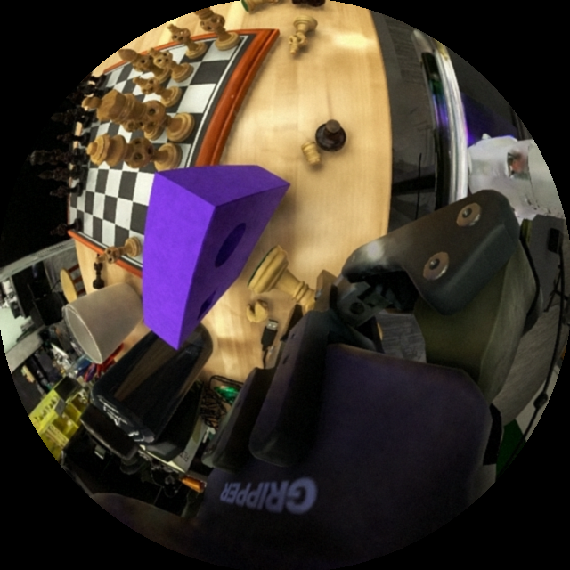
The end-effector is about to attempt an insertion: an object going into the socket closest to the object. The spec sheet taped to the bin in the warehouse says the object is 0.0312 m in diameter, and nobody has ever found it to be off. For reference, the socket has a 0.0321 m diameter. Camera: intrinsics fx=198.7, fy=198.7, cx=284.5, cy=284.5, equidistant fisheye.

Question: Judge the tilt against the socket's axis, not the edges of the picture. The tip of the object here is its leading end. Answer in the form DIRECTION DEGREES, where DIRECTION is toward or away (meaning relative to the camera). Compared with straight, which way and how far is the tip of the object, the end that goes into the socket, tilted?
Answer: away 4.8
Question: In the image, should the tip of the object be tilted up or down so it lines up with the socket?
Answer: down
